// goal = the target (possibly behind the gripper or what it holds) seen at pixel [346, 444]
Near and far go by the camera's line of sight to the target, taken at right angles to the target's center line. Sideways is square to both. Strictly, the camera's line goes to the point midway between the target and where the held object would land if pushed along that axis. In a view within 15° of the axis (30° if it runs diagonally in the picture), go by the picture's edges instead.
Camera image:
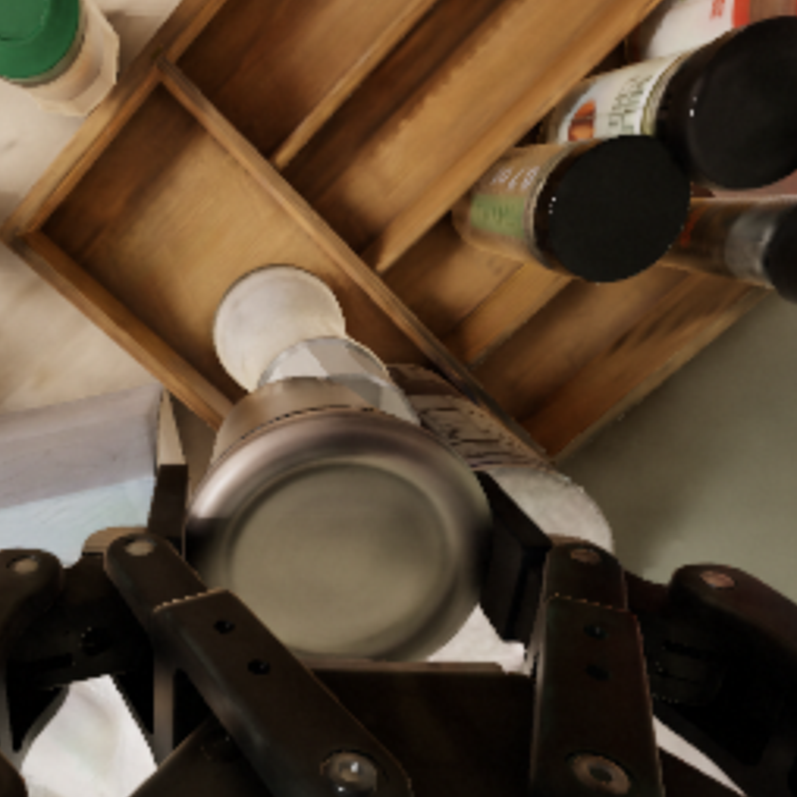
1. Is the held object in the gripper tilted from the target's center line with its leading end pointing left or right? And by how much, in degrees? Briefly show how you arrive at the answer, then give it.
Leading end at (299, 457)
50 mm back along its center line: (329, 542)
If it were straight, that would be at (333, 542)
The difference has a component of 3.7 px left
At about 4.64 px/mm, that's 3.7 / 4.64 = 0.8 mm
Its tail end leans asin(0.8 / 50) = 1° that way, so its leading end points right
Answer: right, 1 degree
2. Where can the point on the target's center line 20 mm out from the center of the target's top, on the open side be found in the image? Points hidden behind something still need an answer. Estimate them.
(363, 471)
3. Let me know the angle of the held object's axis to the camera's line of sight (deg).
23 degrees
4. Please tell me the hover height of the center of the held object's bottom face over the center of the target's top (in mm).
3.9 mm
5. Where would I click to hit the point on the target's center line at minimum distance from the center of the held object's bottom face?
(349, 449)
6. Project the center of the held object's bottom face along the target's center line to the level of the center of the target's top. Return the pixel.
(297, 452)
